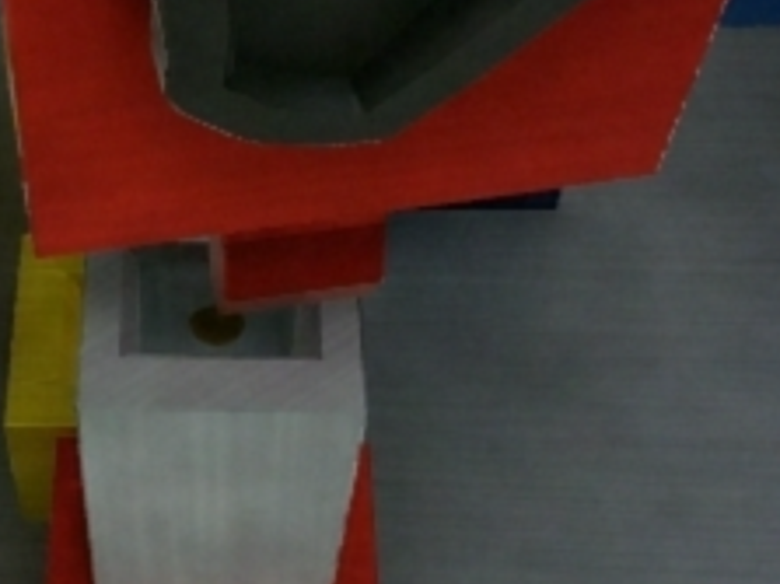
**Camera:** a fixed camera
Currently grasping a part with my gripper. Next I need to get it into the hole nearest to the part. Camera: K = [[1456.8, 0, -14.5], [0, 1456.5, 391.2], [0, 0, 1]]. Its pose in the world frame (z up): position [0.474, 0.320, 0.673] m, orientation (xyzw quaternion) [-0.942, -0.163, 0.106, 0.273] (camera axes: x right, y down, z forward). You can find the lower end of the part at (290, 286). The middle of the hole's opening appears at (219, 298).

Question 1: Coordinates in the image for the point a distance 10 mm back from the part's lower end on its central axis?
(299, 202)
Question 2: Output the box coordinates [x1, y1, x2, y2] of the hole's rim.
[125, 247, 314, 354]
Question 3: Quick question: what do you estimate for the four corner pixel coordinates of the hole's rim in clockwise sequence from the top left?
(130, 247), (310, 247), (314, 354), (125, 351)
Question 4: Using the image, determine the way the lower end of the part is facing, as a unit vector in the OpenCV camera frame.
[0.10, 0.56, 0.82]
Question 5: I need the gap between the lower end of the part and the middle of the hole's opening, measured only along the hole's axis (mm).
1
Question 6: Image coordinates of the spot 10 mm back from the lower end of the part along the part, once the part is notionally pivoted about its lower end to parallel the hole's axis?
(298, 203)
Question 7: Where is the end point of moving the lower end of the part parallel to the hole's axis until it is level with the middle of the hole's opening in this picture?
(289, 290)
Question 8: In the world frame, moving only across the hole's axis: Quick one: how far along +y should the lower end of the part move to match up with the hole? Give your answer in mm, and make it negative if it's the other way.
-2
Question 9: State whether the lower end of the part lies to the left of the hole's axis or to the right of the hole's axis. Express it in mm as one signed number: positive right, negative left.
5
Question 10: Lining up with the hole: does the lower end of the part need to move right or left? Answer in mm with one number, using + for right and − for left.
-5
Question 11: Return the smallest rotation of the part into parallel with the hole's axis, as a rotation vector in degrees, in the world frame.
[1, 0, 0]
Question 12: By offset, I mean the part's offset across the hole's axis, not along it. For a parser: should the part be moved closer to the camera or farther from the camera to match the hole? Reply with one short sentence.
It should be moved closer to the camera.
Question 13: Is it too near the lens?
No
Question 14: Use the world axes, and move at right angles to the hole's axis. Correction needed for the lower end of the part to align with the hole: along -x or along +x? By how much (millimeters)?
5 mm -x
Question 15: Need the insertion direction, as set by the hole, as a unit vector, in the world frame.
[0.00, 0.00, -1.00]
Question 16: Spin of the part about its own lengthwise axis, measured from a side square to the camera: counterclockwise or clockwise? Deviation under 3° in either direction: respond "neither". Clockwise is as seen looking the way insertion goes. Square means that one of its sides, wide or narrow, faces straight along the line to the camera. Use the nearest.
counterclockwise
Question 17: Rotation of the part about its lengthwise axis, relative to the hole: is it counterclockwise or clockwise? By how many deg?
11° counterclockwise
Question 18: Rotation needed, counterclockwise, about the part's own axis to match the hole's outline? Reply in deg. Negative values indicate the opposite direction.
-11
